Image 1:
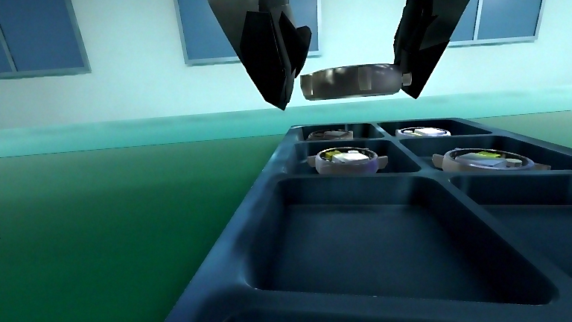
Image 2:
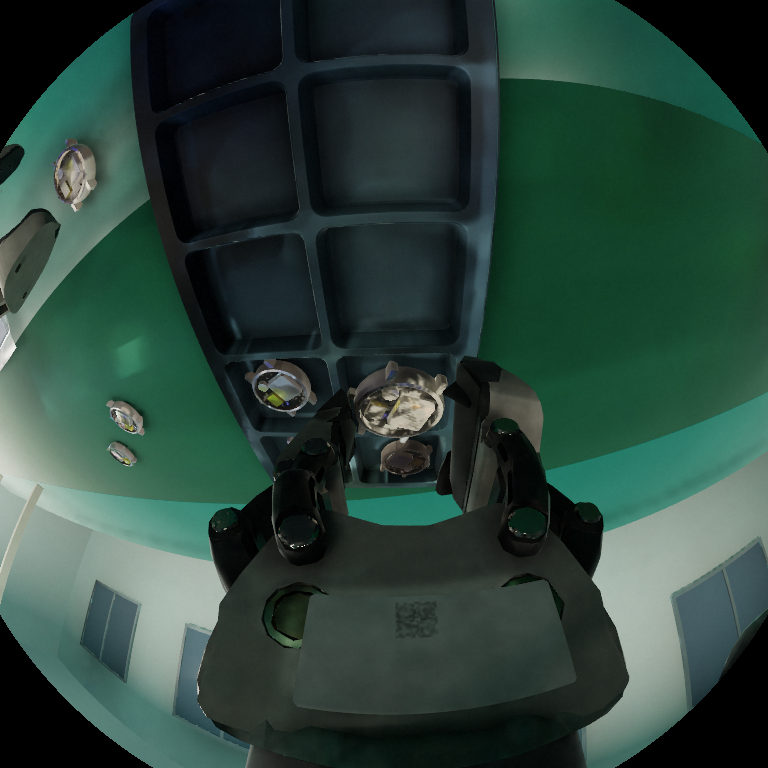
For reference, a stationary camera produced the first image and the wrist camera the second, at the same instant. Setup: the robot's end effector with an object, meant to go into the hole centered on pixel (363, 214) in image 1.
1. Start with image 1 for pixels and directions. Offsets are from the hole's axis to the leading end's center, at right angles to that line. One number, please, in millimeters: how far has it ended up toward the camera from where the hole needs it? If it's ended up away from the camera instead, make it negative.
-32.5 mm

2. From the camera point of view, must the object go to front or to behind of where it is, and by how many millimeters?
To front, 32.5 mm

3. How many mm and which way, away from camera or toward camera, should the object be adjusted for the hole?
32.5 mm toward the camera.

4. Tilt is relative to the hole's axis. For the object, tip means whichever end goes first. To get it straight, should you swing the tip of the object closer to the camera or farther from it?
farther

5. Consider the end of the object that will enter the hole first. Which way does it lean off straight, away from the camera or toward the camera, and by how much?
Toward the camera, 4.5°

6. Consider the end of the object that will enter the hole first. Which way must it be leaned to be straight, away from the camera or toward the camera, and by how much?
Away from the camera, 4.5°

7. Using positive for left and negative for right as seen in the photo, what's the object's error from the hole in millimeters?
+5.1 mm

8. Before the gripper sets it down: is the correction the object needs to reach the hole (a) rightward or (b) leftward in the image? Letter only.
a

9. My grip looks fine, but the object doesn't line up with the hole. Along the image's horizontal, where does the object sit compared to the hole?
To the left of it.
